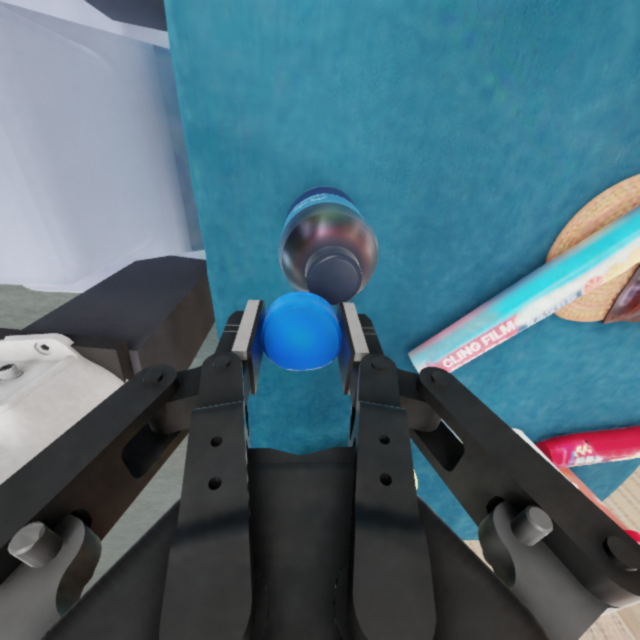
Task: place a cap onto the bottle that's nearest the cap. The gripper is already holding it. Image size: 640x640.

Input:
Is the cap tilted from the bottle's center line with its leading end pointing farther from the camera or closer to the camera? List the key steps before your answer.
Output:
If it were straight, the cap would be seen about 32° from end-on
It's seen about 24° from end-on
Its tail end leans 32 - 24 = 8° closer to the camera, so its leading end points farther from the camera
Final answer: farther

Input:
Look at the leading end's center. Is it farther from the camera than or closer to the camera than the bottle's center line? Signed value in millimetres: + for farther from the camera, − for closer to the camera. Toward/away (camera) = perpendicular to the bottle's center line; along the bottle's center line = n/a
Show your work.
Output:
Leading end at (301, 327), bottle at (334, 281)
Gap along the axis ≈ 17.5 mm
Pushed straight on, it lands at (301, 309)
Its miss has a component of 24.7 px farther from the camera
Scale that way ≈ 1.8 px/mm
Offset = 24.7 / 1.8 = 13.7 mm
Final answer: 13.7
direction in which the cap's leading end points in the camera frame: [-0.06, -0.38, 0.92]
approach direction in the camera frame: [-0.04, -0.50, 0.86]
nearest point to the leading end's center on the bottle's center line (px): (338, 297)
